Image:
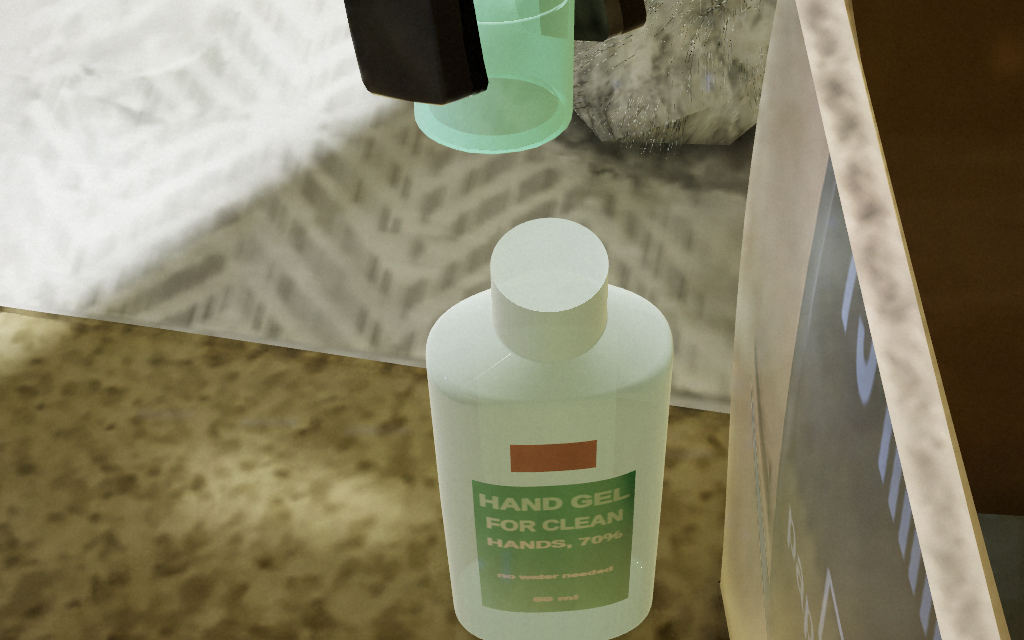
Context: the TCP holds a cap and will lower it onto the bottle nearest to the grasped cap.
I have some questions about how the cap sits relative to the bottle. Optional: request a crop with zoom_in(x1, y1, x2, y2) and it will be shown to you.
zoom_in(270, 0, 780, 510)
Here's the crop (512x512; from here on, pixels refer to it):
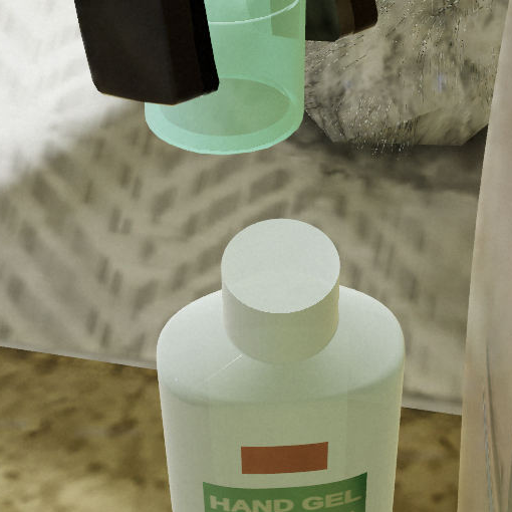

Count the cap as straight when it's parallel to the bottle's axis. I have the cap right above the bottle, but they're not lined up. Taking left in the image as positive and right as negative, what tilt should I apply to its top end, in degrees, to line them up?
2°

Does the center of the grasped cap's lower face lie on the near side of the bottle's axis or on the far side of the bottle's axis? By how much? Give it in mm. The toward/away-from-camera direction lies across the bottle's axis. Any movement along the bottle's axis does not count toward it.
9.5 mm to the far side

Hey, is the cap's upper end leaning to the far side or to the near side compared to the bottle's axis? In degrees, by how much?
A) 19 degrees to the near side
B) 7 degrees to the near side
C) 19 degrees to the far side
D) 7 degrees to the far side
C
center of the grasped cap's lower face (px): [224, 115]
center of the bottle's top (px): [280, 265]
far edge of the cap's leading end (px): [223, 75]
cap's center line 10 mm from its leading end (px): [224, 53]
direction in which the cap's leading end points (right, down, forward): [0.00, 0.81, 0.59]
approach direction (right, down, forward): [0.02, 0.58, 0.81]
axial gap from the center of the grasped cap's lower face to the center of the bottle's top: 23.2 mm
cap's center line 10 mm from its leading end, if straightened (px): [222, 67]
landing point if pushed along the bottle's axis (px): [229, 216]
